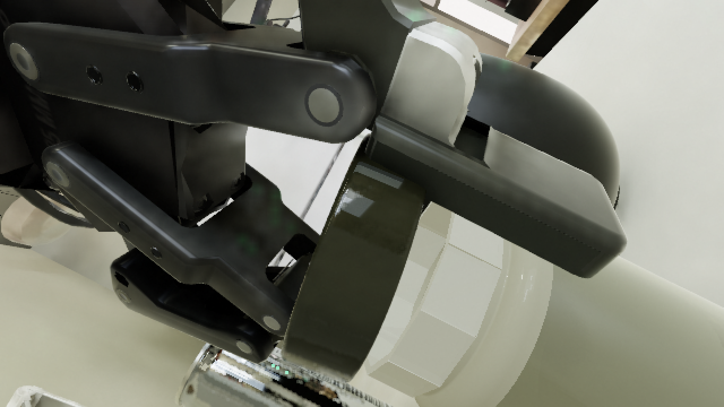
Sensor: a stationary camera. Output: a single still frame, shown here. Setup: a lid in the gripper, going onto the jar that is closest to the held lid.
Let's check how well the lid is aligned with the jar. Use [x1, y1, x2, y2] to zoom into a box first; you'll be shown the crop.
[170, 37, 540, 407]
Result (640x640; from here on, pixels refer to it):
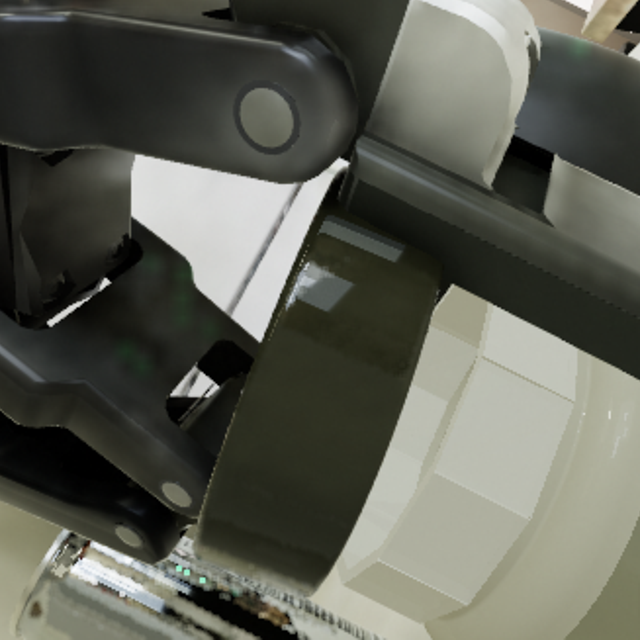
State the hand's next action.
Tilt the lid's rear end 6° up in the image, pivoting on its leading end. Then slide it straight on.
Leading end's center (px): (370, 387)
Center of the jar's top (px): (409, 408)
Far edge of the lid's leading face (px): (353, 379)
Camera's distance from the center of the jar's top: 6.6 cm
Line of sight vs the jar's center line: 78°
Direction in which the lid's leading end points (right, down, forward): [0.94, 0.35, 0.01]
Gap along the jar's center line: 5 mm
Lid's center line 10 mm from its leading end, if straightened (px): (291, 348)
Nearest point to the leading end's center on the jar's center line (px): (369, 388)
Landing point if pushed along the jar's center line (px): (410, 407)
